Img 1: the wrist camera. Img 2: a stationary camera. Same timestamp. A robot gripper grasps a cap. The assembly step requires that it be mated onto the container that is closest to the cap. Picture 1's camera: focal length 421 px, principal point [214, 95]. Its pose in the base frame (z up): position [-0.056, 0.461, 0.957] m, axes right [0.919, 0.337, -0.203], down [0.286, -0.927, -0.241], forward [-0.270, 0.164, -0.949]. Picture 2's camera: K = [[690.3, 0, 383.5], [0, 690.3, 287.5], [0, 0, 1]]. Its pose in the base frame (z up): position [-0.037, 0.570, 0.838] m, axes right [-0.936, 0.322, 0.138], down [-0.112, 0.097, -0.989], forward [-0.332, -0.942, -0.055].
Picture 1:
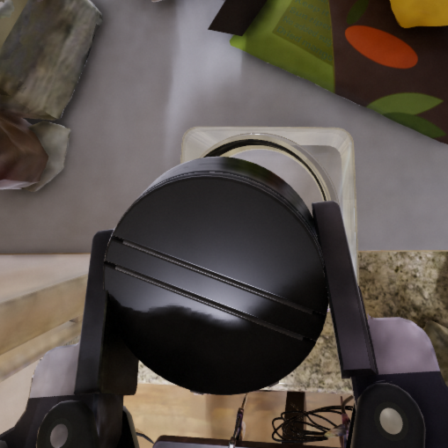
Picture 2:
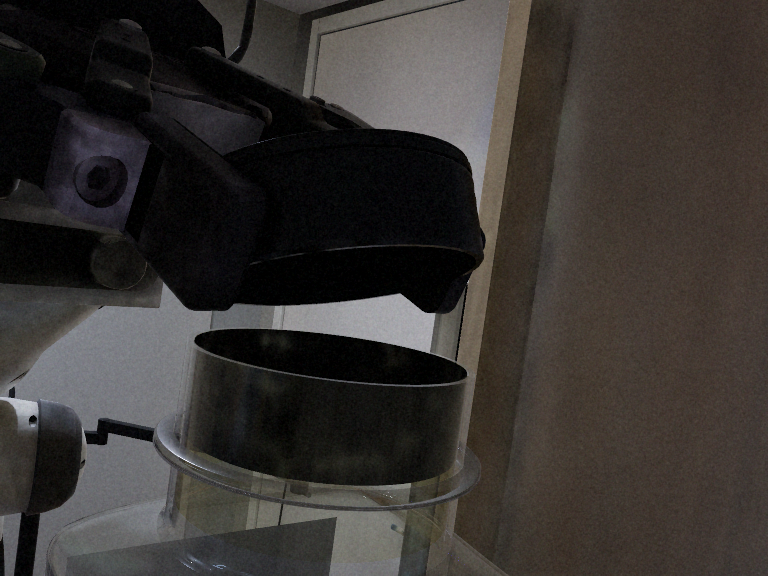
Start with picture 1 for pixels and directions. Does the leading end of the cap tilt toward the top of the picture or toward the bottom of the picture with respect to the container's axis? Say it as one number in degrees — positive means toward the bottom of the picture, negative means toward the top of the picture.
-19
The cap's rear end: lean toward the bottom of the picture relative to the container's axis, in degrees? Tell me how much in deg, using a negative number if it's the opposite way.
19
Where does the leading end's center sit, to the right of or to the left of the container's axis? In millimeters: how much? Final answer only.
7.0 mm left
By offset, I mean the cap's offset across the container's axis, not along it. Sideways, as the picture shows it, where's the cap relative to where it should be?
Too far left
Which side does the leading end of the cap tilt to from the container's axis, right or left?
left
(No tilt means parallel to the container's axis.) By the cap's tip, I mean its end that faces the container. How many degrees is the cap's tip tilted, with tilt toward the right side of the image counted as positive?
-3°
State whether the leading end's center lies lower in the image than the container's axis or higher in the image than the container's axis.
lower
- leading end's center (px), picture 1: [221, 251]
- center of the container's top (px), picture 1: [250, 214]
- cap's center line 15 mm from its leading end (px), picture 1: [213, 278]
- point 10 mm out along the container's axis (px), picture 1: [246, 215]
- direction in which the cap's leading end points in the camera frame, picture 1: [0.14, -0.09, 0.99]
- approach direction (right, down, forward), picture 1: [0.20, 0.24, 0.95]
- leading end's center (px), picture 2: [342, 280]
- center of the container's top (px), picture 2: [333, 352]
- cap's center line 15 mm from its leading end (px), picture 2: [334, 206]
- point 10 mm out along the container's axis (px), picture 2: [340, 297]
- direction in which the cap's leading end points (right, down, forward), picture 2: [0.11, 0.98, -0.17]
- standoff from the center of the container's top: 12.4 mm
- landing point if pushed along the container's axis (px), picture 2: [333, 342]
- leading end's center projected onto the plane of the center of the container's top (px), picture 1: [228, 247]
